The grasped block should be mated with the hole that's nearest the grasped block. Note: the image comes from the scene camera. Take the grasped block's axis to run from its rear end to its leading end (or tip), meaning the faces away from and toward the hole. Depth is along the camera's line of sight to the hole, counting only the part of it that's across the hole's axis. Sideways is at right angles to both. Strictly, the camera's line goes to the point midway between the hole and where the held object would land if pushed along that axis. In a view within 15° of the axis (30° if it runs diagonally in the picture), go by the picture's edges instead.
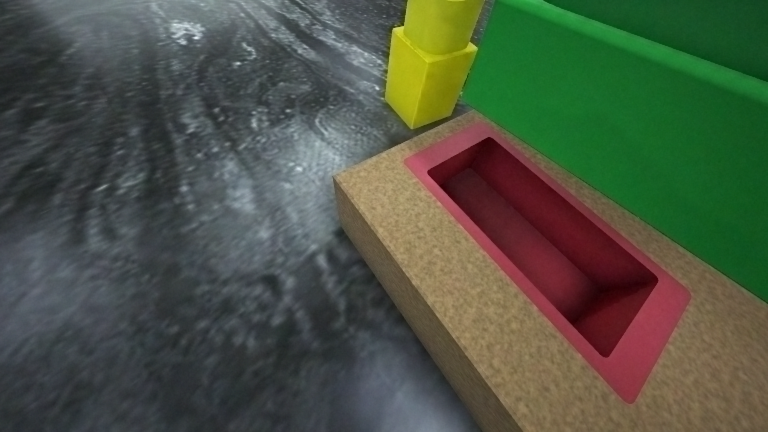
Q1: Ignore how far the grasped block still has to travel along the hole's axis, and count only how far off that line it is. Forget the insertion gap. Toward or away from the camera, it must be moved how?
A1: Toward the camera
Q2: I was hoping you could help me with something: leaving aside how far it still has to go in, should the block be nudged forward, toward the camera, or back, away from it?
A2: forward
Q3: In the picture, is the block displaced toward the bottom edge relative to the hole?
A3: No
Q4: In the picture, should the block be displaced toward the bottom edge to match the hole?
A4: Yes
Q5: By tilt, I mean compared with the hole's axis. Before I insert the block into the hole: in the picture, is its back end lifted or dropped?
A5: Lifted
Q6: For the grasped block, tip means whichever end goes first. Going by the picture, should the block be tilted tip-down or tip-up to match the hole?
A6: tip-up
